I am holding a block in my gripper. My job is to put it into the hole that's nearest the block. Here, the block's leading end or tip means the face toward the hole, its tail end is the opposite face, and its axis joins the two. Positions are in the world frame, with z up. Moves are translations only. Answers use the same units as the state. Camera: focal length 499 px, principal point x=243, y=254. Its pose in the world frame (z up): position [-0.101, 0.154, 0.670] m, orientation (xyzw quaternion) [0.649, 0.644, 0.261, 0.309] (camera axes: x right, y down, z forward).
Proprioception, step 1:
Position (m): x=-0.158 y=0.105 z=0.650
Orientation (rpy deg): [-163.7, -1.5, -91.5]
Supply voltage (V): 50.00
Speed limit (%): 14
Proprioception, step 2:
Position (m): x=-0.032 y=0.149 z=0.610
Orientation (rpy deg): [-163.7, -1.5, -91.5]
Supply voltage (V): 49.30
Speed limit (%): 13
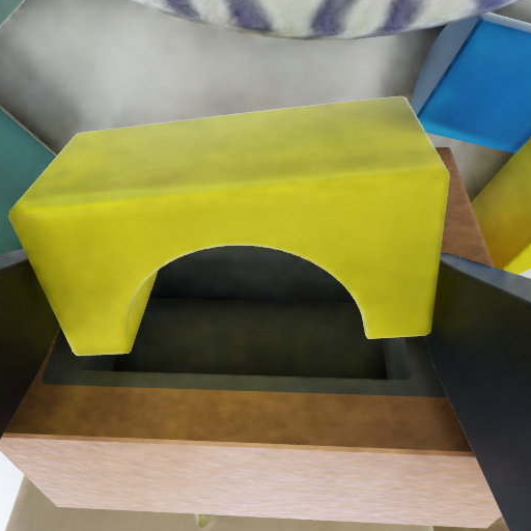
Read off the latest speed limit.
13%

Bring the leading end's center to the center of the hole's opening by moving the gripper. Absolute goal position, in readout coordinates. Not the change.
x=-0.024 y=0.148 z=0.608

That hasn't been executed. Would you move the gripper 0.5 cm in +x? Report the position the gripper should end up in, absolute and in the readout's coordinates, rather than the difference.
x=-0.027 y=0.149 z=0.610
